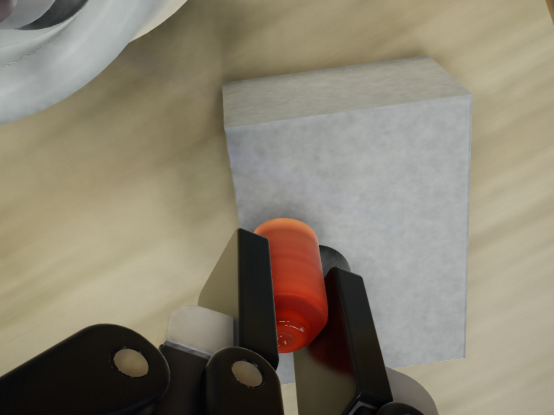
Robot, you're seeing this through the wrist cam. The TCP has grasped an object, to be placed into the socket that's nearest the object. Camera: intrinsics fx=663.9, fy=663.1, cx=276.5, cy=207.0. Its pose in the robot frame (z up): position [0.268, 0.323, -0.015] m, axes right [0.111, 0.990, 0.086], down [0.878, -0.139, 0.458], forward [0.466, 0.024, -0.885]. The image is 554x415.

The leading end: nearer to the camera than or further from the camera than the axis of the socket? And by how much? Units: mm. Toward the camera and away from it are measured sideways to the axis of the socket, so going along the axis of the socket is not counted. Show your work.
Leading end at (284,242), socket at (312,278)
Gap along the axis ≈ 2.2 mm
Pushed straight in, it lands at (283,237)
Its miss has a component of 46.2 px nearer to the camera
Scale that way ≈ 3.53 px/mm
Offset = 46.2 / 3.53 = 13.1 mm
=> nearer, 13.1 mm

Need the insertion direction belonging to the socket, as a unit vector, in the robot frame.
[0.00, 0.00, -1.00]

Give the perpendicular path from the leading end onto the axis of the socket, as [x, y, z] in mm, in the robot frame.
[12.7, 5.7, 0.0]

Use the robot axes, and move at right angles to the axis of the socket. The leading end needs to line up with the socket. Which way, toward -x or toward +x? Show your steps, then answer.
Move to the right ≈ 4.7 mm, along [-0.08, 1.00, 0.00]
Move further from the camera ≈ 13.1 mm, along [1.00, 0.08, 0.00]
x: 4.7 × -0.08 + 13.1 × 1.0 = 12.7 mm
=> +x

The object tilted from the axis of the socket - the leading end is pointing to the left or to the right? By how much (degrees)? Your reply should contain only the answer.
right, 8°

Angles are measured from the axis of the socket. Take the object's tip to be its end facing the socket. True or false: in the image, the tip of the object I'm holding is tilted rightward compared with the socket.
True

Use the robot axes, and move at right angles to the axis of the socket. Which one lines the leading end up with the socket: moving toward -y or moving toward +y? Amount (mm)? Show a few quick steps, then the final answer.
Move to the right ≈ 4.7 mm, along [-0.08, 1.00, 0.00]
Move further from the camera ≈ 13.1 mm, along [1.00, 0.08, 0.00]
y: 4.7 × 1.0 + 13.1 × 0.08 = 5.7 mm
=> +y, 5.7 mm

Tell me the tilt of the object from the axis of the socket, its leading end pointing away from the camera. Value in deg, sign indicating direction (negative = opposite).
-12
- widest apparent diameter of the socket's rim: 79 px
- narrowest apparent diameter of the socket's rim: 65 px
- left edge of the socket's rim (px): (273,286)
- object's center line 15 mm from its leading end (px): (283,290)
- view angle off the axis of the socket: 34°
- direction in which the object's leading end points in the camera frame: [0.02, -0.65, 0.76]
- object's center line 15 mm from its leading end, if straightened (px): (290,277)
